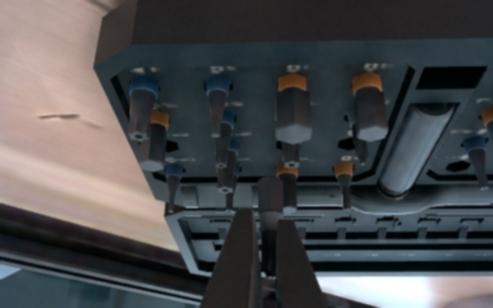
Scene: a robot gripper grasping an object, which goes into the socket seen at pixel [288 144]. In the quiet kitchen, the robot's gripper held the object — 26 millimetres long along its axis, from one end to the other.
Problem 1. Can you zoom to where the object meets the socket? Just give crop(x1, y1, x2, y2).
crop(180, 48, 440, 308)
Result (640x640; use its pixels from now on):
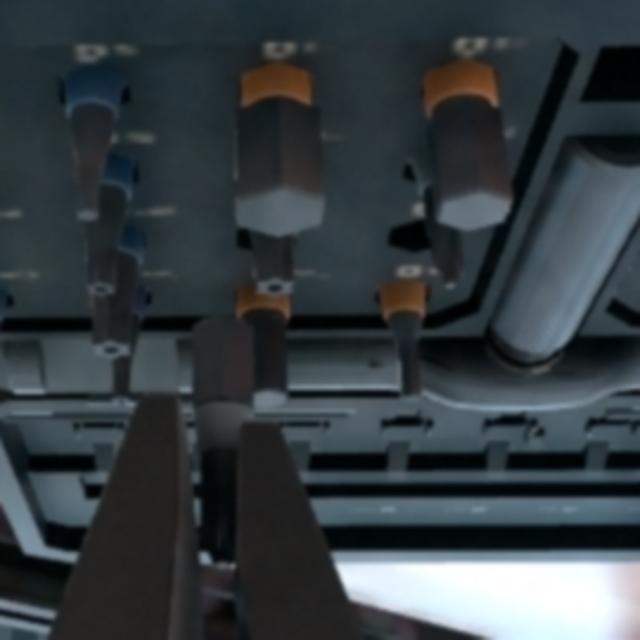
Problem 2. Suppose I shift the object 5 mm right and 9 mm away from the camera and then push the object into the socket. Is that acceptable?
Yes. It's already straight, so go ahead.
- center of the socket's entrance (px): (266, 237)
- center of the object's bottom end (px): (223, 327)
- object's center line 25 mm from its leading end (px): (222, 559)
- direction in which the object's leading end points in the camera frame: [0.02, -0.88, 0.48]
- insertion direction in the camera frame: [0.01, -0.88, 0.48]
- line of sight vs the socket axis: 61°
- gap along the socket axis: 16 mm
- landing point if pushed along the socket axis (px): (221, 199)
